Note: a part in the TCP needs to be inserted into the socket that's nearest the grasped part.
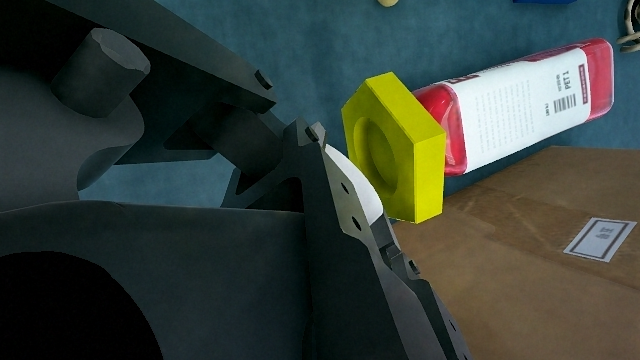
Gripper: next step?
Tilt the part's tail end 21 deg toward the top of the picture, pivoting on its leading end. Shift the part 5.3 mm toward the top of the picture and 13.1 mm to the far side. Then slide it straight in.
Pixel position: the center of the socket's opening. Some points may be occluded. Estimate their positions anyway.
(372, 158)
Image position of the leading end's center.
(346, 179)
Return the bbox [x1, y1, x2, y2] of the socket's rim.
[353, 116, 397, 197]
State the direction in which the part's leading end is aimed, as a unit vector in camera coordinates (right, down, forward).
[0.73, -0.65, 0.20]
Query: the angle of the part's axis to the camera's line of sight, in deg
74
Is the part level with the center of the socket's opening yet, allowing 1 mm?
no
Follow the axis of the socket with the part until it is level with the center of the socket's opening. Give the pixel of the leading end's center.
(388, 164)
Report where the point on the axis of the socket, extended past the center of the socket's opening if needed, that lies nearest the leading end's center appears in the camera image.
(335, 171)
